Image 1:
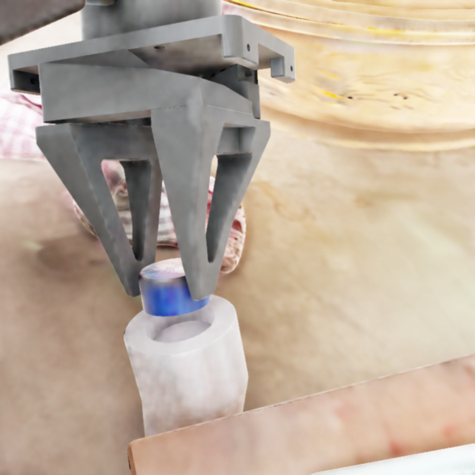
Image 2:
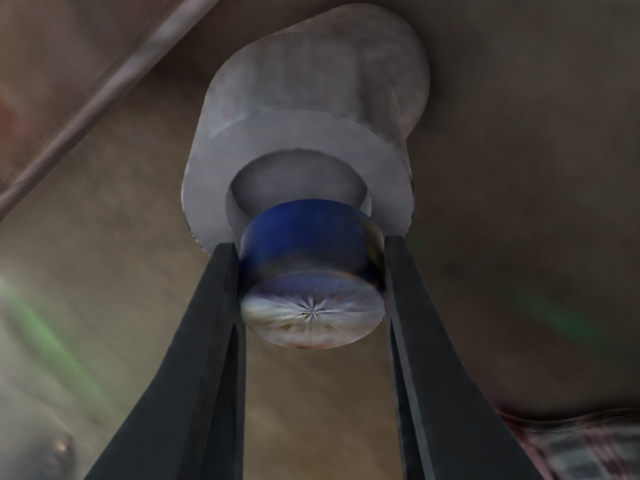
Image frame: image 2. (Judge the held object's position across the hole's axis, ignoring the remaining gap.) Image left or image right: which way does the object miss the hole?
Image right
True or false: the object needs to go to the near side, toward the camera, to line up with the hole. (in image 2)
True
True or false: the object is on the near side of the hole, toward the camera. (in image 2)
False
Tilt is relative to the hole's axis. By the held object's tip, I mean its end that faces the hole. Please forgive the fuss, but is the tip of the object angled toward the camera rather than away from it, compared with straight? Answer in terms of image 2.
Yes
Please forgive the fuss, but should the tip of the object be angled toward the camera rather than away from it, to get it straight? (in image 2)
No
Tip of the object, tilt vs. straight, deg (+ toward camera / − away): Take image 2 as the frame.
8°
